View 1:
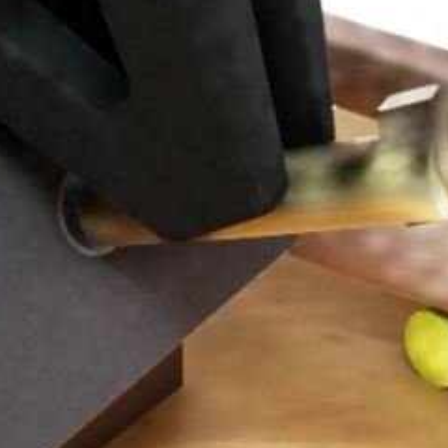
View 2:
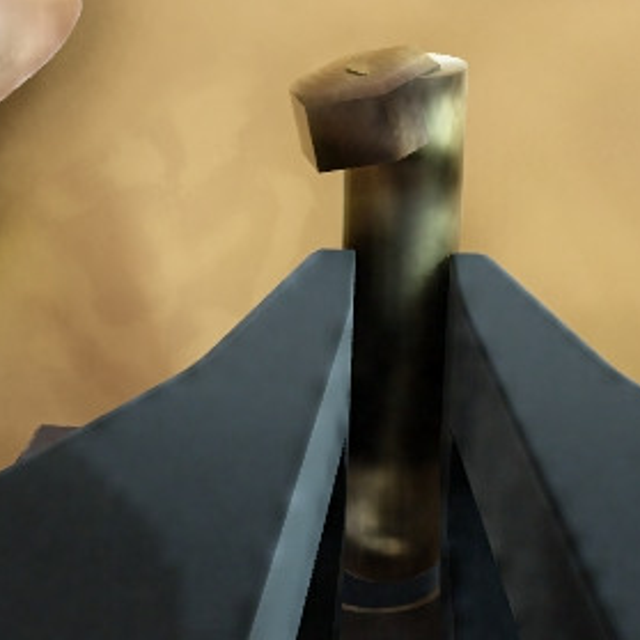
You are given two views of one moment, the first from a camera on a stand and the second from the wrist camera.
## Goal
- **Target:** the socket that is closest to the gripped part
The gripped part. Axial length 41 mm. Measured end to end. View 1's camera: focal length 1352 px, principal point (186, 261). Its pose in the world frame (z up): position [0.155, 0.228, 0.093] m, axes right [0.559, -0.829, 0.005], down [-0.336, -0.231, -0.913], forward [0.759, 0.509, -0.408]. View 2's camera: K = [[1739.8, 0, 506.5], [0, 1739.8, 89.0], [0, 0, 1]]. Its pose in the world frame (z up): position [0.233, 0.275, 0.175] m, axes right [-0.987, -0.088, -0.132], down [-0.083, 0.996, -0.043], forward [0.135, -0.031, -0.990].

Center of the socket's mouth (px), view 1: (94, 207)
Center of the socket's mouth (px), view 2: (377, 573)
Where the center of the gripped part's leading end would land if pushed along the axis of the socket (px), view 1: (90, 210)
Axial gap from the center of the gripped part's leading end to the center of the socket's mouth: 1.0 mm

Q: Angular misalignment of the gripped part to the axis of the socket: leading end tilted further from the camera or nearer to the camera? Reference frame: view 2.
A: Nearer

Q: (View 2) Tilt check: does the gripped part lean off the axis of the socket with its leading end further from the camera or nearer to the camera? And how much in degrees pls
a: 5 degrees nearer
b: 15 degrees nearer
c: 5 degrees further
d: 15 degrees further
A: a
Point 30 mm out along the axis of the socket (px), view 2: (380, 222)
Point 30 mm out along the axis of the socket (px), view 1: (336, 156)

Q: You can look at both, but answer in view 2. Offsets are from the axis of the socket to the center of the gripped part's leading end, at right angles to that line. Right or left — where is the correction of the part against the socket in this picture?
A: Left
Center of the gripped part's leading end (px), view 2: (386, 563)

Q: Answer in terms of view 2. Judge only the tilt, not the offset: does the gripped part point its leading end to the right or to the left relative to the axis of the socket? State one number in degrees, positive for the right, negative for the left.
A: -1
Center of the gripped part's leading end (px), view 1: (97, 209)
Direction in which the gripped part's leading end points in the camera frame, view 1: [-0.80, 0.06, 0.60]
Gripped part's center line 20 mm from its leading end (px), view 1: (257, 192)
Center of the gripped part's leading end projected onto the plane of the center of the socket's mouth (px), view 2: (386, 574)

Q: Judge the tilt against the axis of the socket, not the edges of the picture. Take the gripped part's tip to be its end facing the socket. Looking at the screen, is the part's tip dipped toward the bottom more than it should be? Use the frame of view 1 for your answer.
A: No

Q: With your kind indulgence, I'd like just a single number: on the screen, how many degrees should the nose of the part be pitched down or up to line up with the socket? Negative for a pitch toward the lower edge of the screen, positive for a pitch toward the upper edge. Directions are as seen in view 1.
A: -4°
